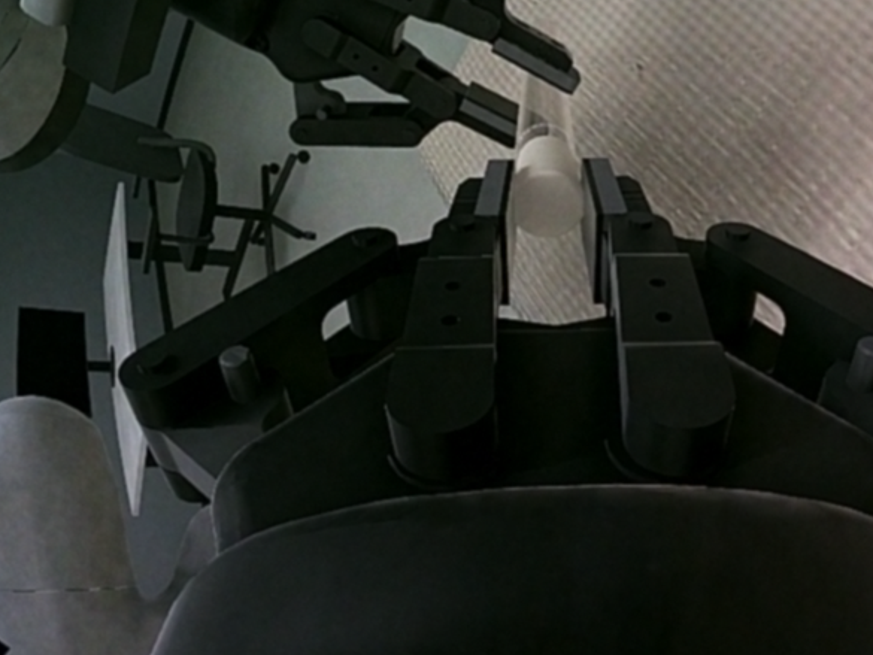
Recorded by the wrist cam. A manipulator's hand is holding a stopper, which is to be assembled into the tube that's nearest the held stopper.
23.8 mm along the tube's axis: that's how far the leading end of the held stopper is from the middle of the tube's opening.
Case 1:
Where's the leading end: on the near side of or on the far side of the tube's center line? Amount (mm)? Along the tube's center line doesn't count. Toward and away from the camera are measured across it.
Near side, 7 mm
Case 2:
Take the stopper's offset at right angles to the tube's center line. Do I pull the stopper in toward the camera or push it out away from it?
Push it out away from the camera, 7 mm.
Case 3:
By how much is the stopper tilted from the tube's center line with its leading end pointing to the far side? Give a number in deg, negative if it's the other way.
0.3
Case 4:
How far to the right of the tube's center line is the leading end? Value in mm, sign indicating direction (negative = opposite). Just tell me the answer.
0
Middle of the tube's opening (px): (545, 152)
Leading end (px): (546, 160)
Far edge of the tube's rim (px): (545, 176)
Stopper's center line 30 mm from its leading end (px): (547, 207)
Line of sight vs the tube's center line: 22.6°
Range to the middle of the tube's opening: 21.0 cm
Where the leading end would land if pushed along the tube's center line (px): (545, 131)
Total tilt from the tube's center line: 0.5°
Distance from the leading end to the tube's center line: 7 mm
